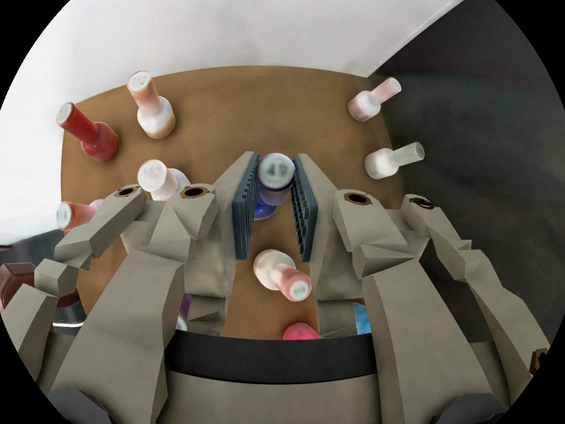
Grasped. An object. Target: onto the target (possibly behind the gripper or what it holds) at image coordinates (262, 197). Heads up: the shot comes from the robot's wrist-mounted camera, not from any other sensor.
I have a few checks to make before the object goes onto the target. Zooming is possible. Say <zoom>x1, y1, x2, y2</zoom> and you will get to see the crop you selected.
<zoom>200, 120, 320, 240</zoom>
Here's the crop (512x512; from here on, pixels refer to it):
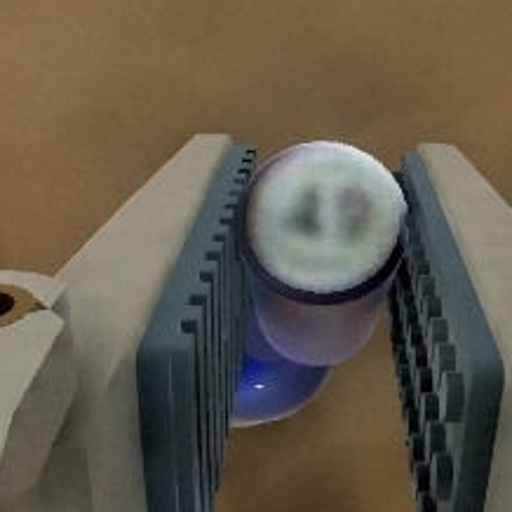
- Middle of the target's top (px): [267, 331]
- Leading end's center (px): [317, 307]
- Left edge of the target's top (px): [212, 329]
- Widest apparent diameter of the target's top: 111 px
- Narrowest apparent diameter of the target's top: 106 px
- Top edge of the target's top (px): [267, 277]
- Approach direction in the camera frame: [-0.30, 0.06, 0.95]
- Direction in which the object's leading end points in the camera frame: [-0.05, 0.13, 0.99]
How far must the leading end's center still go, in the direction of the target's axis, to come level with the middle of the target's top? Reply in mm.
Can't tell exactly from nearly end-on: probably 12 to 27 mm. A side view would help.
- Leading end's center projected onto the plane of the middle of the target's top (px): [277, 330]
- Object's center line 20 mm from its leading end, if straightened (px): [362, 280]
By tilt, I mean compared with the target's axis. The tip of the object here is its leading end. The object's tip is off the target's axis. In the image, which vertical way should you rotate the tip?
Up
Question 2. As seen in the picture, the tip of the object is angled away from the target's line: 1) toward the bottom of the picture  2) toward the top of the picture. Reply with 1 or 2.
1
